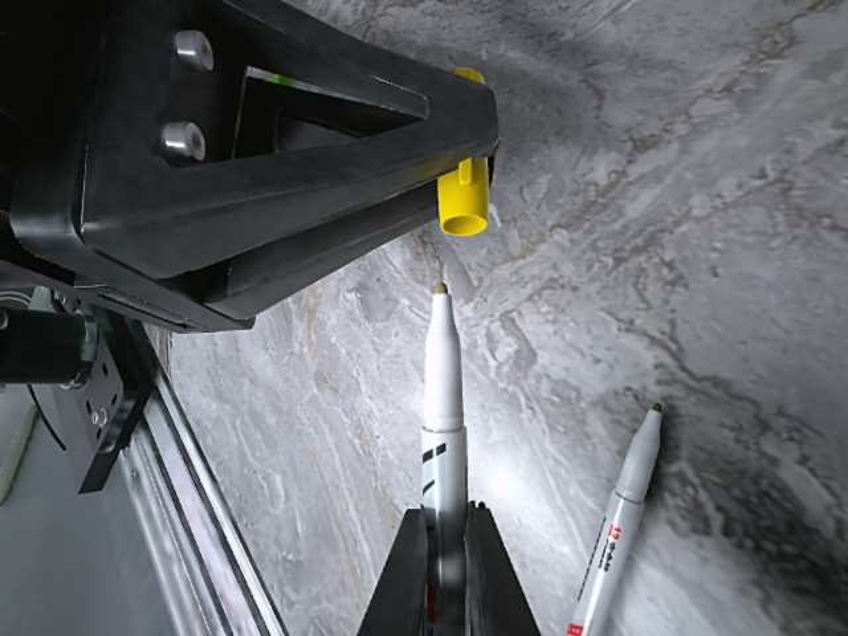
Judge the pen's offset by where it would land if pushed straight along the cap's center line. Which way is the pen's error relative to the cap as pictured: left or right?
Left
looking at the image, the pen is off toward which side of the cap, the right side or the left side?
the left side
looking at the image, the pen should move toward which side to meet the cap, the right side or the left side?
the right side
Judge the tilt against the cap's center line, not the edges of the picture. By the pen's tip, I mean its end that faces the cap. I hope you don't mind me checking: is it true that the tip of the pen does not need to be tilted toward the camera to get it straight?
Yes
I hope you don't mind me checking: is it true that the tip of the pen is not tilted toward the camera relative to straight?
No
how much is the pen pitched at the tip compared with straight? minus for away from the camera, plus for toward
+12°
